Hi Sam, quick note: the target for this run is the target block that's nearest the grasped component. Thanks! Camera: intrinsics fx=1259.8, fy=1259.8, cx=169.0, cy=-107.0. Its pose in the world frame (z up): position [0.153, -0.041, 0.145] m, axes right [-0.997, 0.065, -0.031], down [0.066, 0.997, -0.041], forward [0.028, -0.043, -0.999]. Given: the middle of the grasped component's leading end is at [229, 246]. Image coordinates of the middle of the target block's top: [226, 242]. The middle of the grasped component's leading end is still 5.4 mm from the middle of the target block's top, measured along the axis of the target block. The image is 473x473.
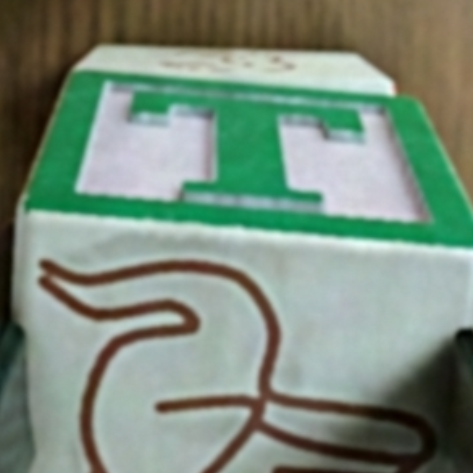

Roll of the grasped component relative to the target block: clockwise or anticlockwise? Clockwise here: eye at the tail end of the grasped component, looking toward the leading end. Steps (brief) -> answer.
Across its leading end, its midline runs from [58, 231] to [400, 262]
Matched to the target block, that would run from [58, 240] to [401, 253]
So it's rolled about 3° clockwise
=> clockwise

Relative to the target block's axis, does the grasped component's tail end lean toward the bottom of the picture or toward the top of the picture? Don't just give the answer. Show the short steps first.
Leading end at [229, 246]
20 mm back along its center line: [232, 370]
If it were straight, that would be at [233, 315]
The difference has a component of 57.4 px toward the bottom of the picture
At about 14.47 px/mm, that's 57.4 / 14.47 = 4.0 mm
Its tail end leans asin(4.0 / 20) = 12° that way, so its leading end points toward the top of the picture
=> down

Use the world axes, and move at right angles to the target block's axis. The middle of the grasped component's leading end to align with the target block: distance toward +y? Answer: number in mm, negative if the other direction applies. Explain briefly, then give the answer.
Move to the right ≈ -0.2 mm, along [-1.00, 0.06, 0.00]
Move toward the bottom of the picture ≈ 0.8 mm, along [0.06, 1.00, 0.00]
y: -0.2 × 0.06 + 0.8 × 1.0 = 0.8 mm
=> 0.8

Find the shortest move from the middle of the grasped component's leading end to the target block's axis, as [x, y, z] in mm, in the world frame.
[0.2, 0.8, 0.0]

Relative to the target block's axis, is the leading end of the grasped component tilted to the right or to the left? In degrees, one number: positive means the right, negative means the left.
0

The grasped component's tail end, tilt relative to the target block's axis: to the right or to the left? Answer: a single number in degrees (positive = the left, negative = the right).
0

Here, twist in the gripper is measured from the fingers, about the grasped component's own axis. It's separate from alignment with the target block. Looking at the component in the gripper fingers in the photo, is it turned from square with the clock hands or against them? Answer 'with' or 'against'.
with

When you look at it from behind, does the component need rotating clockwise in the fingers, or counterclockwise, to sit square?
counterclockwise

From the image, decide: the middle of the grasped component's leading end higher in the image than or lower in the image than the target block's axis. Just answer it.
higher

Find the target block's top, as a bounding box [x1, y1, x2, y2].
[53, 70, 399, 416]

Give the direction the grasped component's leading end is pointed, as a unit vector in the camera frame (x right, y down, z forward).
[0.03, -0.16, 0.99]

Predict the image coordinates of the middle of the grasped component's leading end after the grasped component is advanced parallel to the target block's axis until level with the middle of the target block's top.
[228, 232]
